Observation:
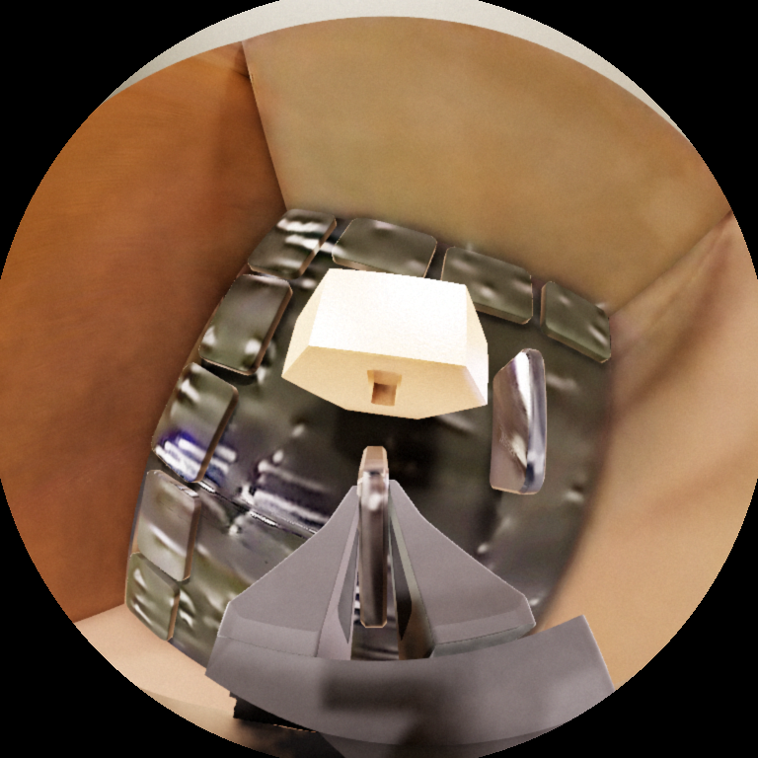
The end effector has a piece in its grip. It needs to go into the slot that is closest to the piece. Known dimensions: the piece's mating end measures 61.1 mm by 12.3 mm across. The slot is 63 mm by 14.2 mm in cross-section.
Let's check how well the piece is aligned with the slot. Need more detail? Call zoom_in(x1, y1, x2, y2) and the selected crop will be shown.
zoom_in(180, 288, 650, 758)
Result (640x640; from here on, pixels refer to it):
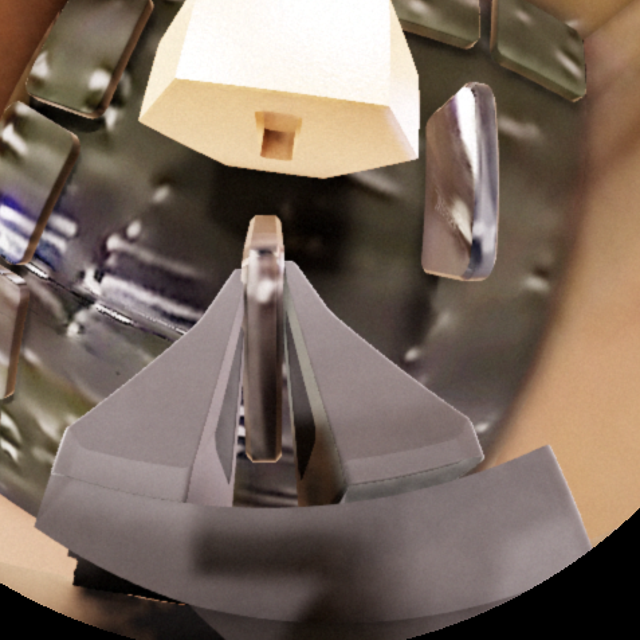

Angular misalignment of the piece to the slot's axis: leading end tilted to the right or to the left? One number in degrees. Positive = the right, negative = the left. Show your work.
Leading end at [264, 226]
50 mm back along its center line: [265, 350]
If it were straight, that would be at [245, 363]
The difference has a component of 18.9 px to the right
At about 2.77 px/mm, that's 18.9 / 2.77 = 6.8 mm
Its rear end leans asin(6.8 / 50) = 8° that way, so its leading end points to the left
=> -8

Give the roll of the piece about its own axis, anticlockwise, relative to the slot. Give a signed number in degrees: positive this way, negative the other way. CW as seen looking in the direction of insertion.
-1

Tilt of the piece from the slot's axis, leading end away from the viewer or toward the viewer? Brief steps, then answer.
If it were straight, the piece would be seen about 89° from end-on
It's seen about 103° from end-on
Its rear end leans 103 - 89 = 14° away from the viewer, so its leading end points toward the viewer
=> toward

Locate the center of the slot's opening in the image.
[277, 141]

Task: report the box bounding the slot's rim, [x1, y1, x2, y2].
[254, 109, 305, 161]

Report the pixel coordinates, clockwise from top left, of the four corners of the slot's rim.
[254, 109], [305, 116], [291, 161], [259, 157]

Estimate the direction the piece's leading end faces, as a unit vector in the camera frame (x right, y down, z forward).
[0.00, -1.00, 0.05]

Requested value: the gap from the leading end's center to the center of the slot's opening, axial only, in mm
30.5 mm

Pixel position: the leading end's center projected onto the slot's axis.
[265, 226]

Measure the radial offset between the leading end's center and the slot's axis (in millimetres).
0.5 mm
